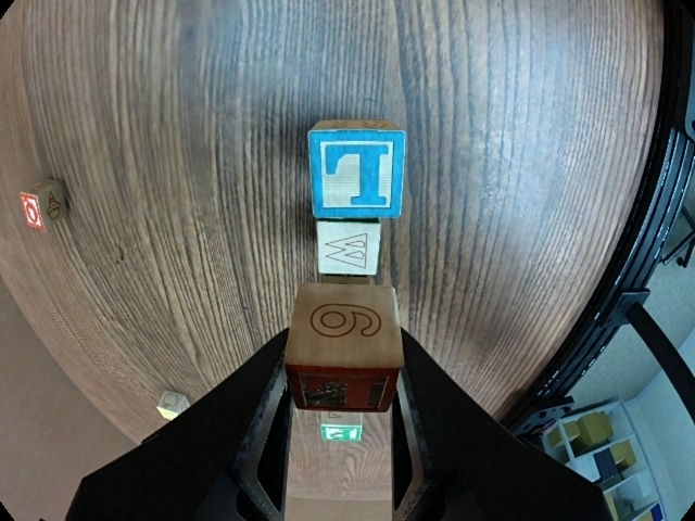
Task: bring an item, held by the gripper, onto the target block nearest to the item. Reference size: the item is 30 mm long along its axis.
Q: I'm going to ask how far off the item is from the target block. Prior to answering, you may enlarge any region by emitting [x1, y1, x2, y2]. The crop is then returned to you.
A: [250, 130, 510, 390]
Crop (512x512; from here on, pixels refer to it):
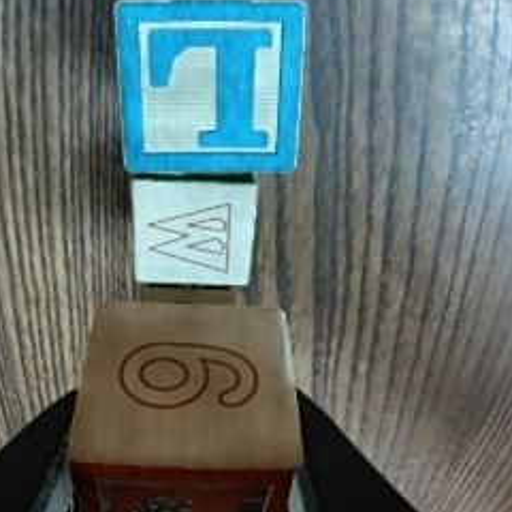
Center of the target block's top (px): (192, 236)
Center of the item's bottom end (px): (188, 363)
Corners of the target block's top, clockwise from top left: (130, 179), (258, 183), (248, 287), (133, 283)
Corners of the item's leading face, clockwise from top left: (95, 296), (285, 303), (263, 416), (108, 410)
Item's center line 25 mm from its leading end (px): (183, 491)
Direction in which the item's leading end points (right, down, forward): [0.02, -0.62, 0.78]
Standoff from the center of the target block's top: 0.0480 m

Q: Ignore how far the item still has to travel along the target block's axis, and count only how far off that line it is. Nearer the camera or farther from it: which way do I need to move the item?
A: Farther from it.

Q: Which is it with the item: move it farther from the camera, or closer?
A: Move it farther from the camera, 3.7 mm.

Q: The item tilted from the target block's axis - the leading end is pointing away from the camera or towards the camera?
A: Towards

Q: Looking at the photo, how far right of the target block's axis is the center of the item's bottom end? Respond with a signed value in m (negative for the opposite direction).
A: 0.0001
